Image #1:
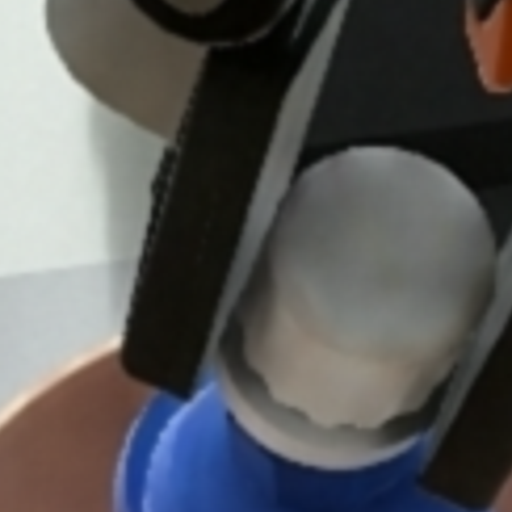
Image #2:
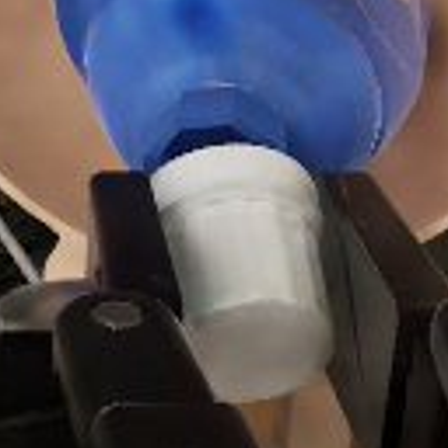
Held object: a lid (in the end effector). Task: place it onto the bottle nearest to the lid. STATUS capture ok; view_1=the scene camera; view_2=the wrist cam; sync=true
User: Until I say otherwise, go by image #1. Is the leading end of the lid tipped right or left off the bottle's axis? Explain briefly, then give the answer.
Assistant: Leading end at [335, 349]
20 mm back along its center line: [377, 271]
If it were straight, that would be at [335, 208]
The difference has a component of 40.9 px right
At about 11.73 px/mm, that's 40.9 / 11.73 = 3.5 mm
Its tail end leans asin(3.5 / 20) = 10° that way, so its leading end points left
Final answer: left
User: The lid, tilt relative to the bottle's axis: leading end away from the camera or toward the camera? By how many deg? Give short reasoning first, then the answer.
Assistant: Leading end at [335, 349]
20 mm back along its center line: [377, 271]
If it were straight, that would be at [335, 208]
The difference has a component of 52.2 px toward the camera
At about 8.67 px/mm, that's 52.2 / 8.67 = 6.0 mm
Its tail end leans asin(6.0 / 20) = 17° that way, so its leading end points away from the camera
Final answer: away, 17 degrees
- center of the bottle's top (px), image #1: [320, 388]
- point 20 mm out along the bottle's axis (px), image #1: [319, 261]
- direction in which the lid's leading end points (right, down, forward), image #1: [-0.26, 0.34, 0.90]
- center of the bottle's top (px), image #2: [214, 177]
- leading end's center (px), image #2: [221, 210]
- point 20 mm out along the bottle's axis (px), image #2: [198, 261]
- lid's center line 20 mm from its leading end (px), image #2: [247, 333]
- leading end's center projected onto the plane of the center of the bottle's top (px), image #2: [226, 180]
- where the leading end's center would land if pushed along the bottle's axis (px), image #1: [335, 394]
